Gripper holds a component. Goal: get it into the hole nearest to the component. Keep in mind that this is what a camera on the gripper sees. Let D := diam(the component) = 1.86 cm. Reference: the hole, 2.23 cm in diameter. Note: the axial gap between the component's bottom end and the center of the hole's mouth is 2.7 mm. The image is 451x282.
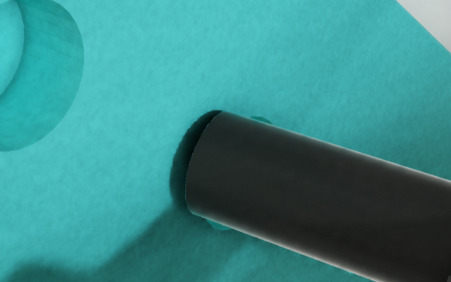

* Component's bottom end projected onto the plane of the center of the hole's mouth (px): [200, 157]
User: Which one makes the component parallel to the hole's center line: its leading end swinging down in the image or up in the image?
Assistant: Up
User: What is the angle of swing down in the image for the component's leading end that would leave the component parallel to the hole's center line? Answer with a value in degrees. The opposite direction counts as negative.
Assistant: -5
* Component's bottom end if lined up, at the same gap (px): [253, 178]
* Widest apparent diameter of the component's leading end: 109 px
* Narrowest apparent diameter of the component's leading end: 42 px
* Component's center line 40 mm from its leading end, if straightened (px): [411, 252]
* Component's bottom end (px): [212, 162]
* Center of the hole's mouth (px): [242, 173]
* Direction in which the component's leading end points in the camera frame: [-0.88, -0.26, 0.40]
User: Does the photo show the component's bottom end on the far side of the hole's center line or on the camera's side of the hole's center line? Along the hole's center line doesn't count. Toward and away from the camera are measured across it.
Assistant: Camera's side
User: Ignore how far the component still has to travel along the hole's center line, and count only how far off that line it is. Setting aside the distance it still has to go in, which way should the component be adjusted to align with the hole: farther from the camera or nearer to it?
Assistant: Farther
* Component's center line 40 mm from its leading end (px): [435, 239]
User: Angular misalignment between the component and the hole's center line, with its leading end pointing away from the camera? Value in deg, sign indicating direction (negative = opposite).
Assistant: -14
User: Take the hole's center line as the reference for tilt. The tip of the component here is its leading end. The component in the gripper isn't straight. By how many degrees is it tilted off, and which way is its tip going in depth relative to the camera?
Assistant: 14°, tip toward the camera
